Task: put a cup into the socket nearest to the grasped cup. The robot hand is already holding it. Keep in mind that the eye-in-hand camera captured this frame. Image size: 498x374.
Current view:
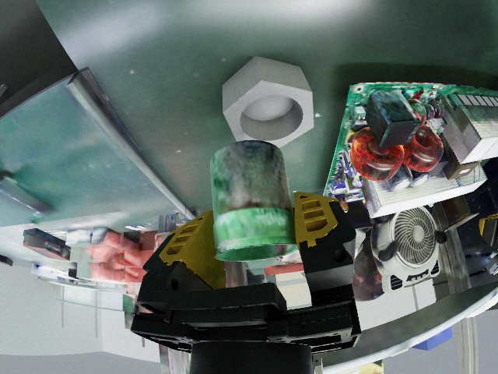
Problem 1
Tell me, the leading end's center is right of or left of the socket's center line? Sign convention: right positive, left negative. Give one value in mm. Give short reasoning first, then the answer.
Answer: Leading end at [247, 162], socket at [271, 119]
Gap along the axis ≈ 47.0 mm
Pushed straight in, it lands at [242, 119]
Its miss has a component of 29.1 px left
Scale that way ≈ 1.1 px/mm
Offset = 29.1 / 1.1 = 26.5 mm
=> -26.5
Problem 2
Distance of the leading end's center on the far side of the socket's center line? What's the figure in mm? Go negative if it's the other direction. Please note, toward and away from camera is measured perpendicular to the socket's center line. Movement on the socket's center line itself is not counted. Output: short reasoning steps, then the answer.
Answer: Leading end at [247, 162], socket at [271, 119]
Gap along the axis ≈ 47.0 mm
Pushed straight in, it lands at [242, 119]
Its miss has a component of 4.9 px towards the camera
Scale that way ≈ 0.78 px/mm
Offset = 4.9 / 0.78 = 6.3 mm
=> -6.3
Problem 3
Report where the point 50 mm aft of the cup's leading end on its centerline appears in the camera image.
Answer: [254, 223]
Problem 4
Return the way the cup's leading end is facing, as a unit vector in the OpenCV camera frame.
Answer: [-0.10, -0.88, 0.46]
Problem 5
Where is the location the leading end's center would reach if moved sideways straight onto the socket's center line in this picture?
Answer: [281, 161]
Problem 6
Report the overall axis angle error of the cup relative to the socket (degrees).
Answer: 2°
